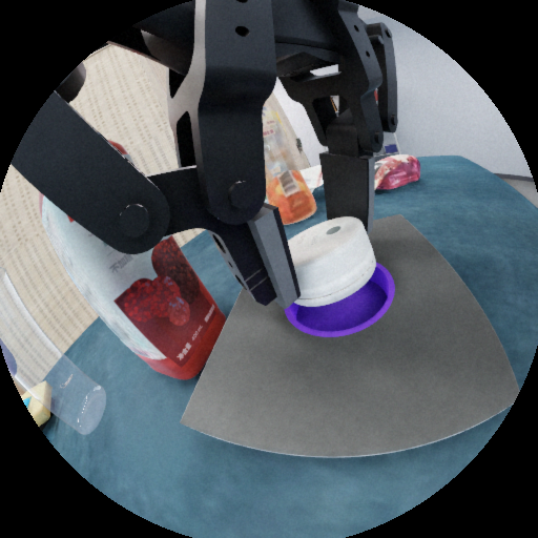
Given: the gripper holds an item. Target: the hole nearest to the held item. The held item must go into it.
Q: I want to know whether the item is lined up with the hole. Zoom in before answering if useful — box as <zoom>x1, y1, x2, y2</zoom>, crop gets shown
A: <zoom>240, 190, 460, 410</zoom>
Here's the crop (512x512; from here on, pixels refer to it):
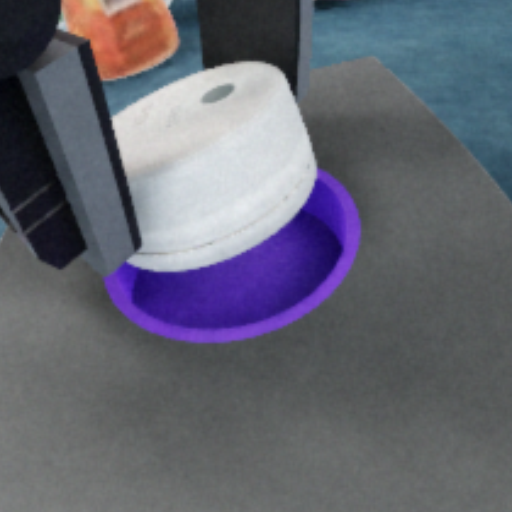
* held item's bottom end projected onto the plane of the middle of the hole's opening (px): (215, 211)
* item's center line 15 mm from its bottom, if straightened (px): (191, 125)

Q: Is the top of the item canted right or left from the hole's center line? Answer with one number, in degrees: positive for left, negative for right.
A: 7.7

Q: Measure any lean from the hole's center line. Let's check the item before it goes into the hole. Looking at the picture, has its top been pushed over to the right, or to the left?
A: Left

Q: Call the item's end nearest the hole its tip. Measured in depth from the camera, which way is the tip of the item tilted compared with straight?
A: Toward the camera
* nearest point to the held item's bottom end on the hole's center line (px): (223, 215)
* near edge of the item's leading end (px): (225, 261)
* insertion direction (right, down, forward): [0.39, 0.80, 0.46]
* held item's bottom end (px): (211, 195)
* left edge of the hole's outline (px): (114, 259)
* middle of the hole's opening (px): (227, 231)
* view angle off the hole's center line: 49.8 degrees
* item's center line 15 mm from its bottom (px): (179, 125)

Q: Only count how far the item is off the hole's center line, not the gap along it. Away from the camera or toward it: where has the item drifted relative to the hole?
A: Away from it
